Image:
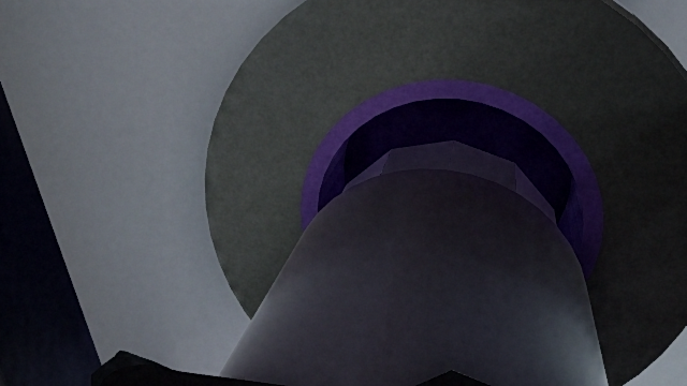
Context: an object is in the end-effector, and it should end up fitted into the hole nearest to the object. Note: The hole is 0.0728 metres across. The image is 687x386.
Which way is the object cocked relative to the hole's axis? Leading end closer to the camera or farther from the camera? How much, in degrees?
0°
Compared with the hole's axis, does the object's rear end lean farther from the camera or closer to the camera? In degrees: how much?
0°
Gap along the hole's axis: 3.0 mm
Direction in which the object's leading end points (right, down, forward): [0.21, -0.38, 0.90]
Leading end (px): x=441, y=249
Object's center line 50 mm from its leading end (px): x=422, y=356
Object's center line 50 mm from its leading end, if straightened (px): x=422, y=355
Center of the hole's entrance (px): x=445, y=225
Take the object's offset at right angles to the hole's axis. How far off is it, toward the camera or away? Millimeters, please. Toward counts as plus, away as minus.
-6.1 mm
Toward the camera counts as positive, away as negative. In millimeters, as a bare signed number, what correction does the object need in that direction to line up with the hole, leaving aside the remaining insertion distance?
6.1
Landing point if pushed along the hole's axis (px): x=442, y=244
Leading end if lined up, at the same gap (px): x=444, y=229
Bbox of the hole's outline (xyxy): [317, 99, 582, 335]
